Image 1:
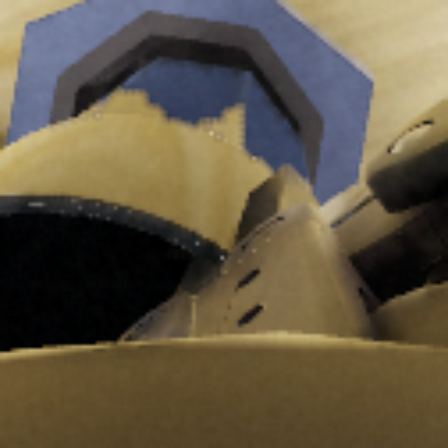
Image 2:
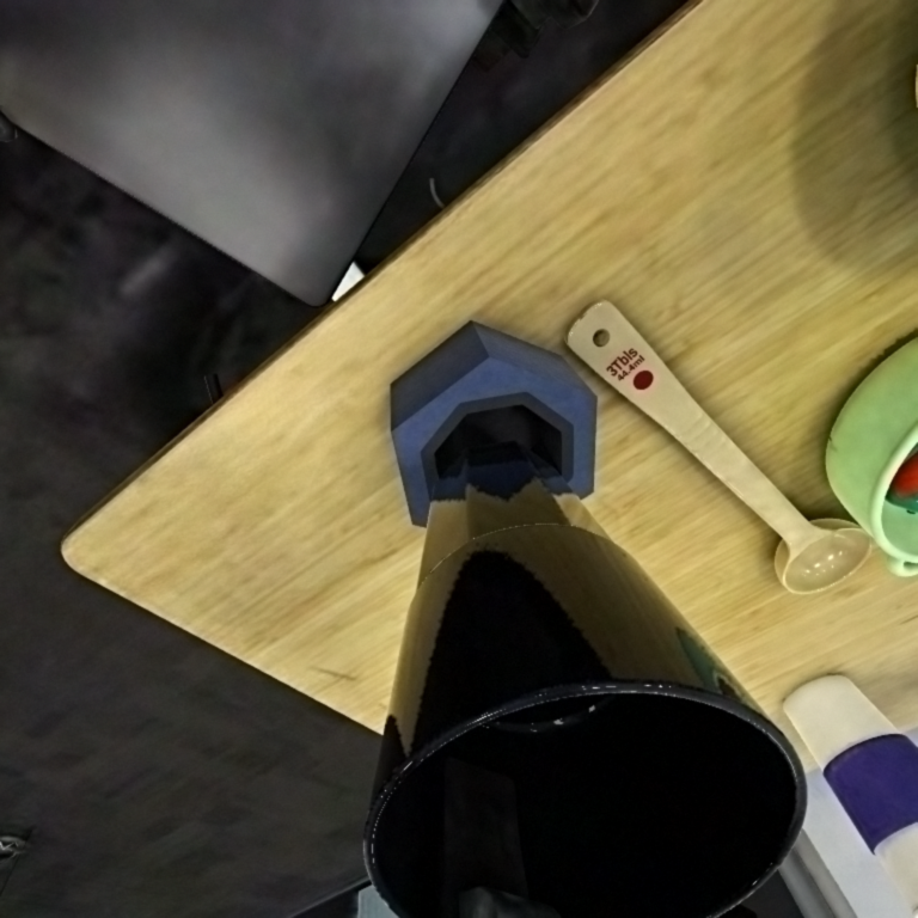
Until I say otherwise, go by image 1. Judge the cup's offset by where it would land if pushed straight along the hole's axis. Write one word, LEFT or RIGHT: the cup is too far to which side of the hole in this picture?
RIGHT

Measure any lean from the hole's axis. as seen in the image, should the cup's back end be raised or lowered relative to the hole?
it should be raised.

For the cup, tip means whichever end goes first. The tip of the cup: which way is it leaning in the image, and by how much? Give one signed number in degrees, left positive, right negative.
2°

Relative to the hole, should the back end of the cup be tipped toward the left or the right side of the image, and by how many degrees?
Toward the left side, 2 degrees

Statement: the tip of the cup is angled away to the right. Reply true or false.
false
